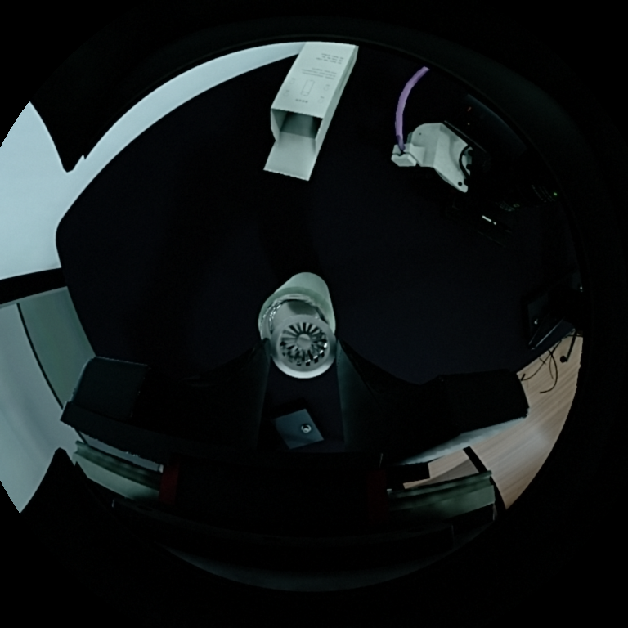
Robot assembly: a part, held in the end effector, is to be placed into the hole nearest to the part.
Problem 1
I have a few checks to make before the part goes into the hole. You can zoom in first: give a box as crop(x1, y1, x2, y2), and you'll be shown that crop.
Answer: crop(200, 250, 370, 420)
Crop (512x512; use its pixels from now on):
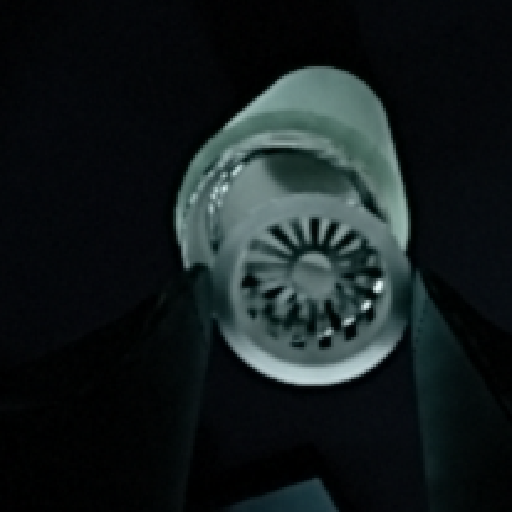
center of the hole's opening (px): (283, 246)
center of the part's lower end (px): (314, 267)
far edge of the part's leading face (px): (298, 327)
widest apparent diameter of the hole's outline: 201 px
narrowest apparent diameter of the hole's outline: 188 px
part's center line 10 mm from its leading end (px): (312, 282)
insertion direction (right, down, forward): [0.02, -0.24, 0.97]
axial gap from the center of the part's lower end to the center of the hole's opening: 6.8 mm
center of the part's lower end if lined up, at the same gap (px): (280, 256)
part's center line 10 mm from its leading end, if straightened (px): (311, 283)
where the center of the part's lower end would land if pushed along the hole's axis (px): (315, 257)
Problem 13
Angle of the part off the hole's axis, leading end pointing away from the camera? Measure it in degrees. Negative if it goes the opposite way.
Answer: 1
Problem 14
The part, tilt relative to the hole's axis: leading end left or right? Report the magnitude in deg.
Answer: 1° left
